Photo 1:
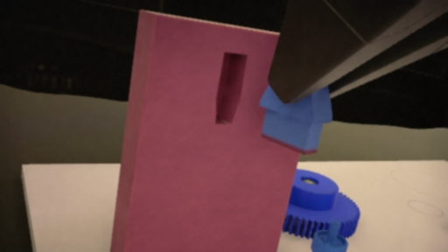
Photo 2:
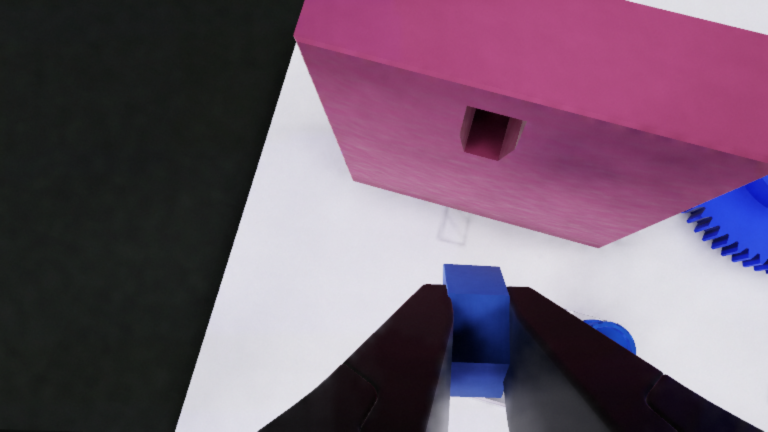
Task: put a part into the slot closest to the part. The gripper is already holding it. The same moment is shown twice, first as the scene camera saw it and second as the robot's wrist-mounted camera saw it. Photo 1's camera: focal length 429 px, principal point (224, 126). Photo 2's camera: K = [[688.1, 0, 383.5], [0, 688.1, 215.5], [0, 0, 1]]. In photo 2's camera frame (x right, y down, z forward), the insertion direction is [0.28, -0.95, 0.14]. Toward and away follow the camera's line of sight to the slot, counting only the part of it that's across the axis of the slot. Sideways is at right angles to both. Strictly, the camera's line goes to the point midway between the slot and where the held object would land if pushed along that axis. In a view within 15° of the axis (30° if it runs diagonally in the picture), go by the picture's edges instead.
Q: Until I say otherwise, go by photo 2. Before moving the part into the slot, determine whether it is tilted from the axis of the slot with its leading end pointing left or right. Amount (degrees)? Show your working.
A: Leading end at (472, 263)
20 mm back along its center line: (472, 388)
If it were straight, that would be at (439, 382)
The difference has a component of 32.6 px right
At about 6.33 px/mm, that's 32.6 / 6.33 = 5.2 mm
Its rear end leans asin(5.2 / 20) = 15° that way, so its leading end points left
=> left, 15°
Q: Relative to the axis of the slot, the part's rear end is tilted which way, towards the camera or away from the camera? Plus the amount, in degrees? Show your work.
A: If it were straight, the part would be seen about 84° from end-on
It's seen about 83° from end-on
Its rear end leans 84 - 83 = 1° towards the camera, so its leading end points away from the camera
=> towards, 1°
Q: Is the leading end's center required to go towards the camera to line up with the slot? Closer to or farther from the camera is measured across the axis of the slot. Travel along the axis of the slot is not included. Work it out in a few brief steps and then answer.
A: Photo 2: leading end at (472, 263), slot at (488, 137)
Photo 1: leading end at (270, 97), slot at (229, 89)
Let g be the gap along the axis, d the offset away from photo 2's camera, and s the offset to the right in photo 2
s ≈ 2.8 mm
In photo 2 it looks 20.6 mm out along the axis: 0.96 g + 0.29 d = 20.6
In photo 1 it looks -3.8 mm across the axis (down is positive): 0.93 d - 0.38 s = -3.8
Solving: g = 22.3 mm, d = -2.9 mm
=> no
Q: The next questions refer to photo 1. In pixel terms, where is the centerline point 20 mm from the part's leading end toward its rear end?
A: (320, 113)
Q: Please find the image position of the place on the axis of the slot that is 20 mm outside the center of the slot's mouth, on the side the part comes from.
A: (257, 104)
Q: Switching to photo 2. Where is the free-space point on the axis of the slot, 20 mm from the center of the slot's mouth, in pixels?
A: (458, 247)
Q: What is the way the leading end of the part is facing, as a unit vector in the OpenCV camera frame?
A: [0.02, -0.98, 0.19]
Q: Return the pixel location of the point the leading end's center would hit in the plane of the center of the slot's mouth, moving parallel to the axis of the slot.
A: (506, 136)
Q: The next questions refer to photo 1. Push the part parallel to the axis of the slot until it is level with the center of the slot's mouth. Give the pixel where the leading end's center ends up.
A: (237, 82)
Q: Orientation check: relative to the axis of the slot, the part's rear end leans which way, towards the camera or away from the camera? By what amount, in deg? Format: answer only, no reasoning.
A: away, 14°
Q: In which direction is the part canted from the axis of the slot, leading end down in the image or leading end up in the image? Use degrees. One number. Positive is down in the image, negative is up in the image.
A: +6
